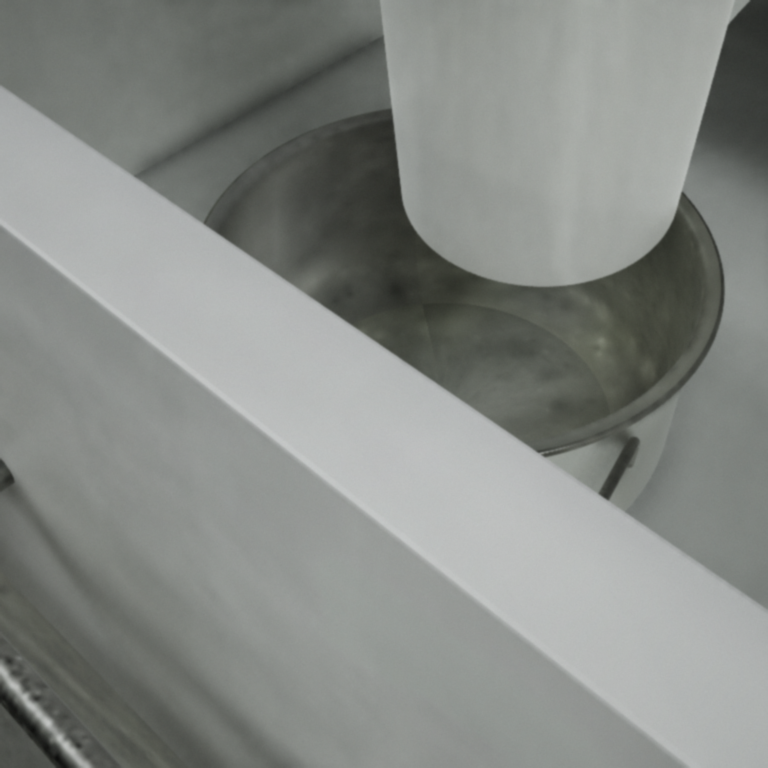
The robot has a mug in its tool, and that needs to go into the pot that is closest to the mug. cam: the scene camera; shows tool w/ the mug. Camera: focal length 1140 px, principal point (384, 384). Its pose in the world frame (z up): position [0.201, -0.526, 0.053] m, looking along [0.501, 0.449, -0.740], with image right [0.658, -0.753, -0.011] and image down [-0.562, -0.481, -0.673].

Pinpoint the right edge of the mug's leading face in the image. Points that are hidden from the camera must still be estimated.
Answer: (677, 192)
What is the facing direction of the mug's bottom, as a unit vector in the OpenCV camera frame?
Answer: [0.05, 0.61, 0.79]
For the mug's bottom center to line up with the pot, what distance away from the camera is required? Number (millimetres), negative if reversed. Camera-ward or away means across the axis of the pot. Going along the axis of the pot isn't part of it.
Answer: -20
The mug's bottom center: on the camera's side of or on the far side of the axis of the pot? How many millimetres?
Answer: 20 mm to the far side
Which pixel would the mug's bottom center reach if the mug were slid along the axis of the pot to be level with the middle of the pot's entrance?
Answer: (536, 203)
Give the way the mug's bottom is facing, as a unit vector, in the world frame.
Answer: [0.09, 0.03, -1.00]
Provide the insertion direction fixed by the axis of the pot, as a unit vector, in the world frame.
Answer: [0.00, 0.00, -1.00]
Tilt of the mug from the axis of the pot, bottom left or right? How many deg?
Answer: 2 degrees right
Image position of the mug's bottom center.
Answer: (538, 186)
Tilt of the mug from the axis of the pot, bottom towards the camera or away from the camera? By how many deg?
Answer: 5 degrees away
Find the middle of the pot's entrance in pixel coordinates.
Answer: (455, 254)
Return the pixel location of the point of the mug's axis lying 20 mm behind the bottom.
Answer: (543, 119)
